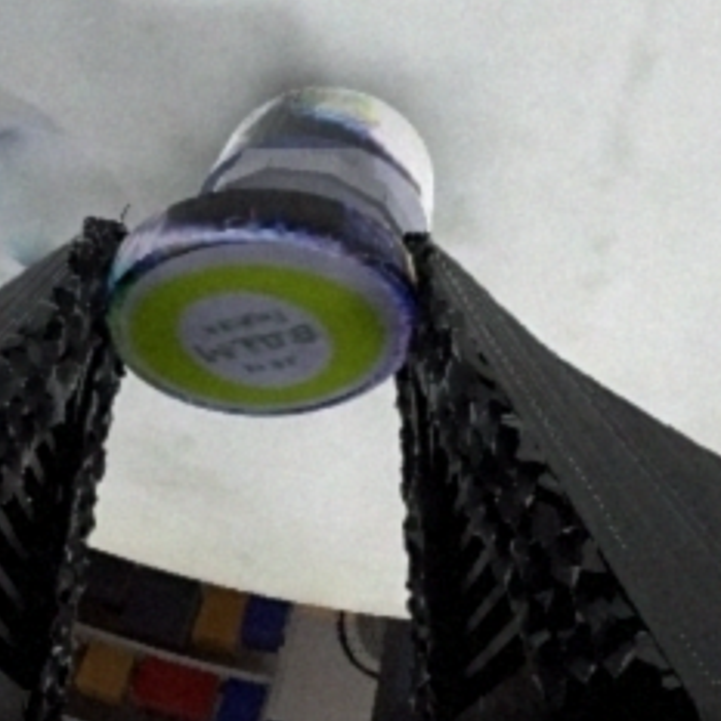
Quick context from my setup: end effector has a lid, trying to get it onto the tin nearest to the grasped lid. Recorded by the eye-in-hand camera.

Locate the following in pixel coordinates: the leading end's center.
[260, 300]

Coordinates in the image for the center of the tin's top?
[300, 262]

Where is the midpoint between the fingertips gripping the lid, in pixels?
[264, 266]

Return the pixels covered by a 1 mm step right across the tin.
6.4

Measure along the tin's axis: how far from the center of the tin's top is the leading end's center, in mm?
17 mm

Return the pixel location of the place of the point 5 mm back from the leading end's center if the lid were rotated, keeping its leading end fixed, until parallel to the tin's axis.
[251, 326]

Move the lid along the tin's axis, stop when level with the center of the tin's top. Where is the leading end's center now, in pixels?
[287, 227]

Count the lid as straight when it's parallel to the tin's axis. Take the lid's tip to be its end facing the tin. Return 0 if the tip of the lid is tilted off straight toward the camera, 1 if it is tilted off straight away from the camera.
0

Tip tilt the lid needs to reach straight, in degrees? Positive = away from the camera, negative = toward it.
+4°

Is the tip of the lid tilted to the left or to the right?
The tip is tilted to the left.

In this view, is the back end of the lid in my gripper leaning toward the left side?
No

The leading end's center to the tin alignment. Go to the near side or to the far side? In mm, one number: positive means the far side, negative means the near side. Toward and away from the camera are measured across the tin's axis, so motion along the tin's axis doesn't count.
+6

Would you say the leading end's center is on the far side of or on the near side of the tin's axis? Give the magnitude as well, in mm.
6 mm to the near side

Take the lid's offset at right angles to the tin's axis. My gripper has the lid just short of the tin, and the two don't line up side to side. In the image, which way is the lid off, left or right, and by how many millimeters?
Left, 4 mm

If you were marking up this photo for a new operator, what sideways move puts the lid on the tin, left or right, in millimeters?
Right, 4 mm

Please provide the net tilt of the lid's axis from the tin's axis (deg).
13
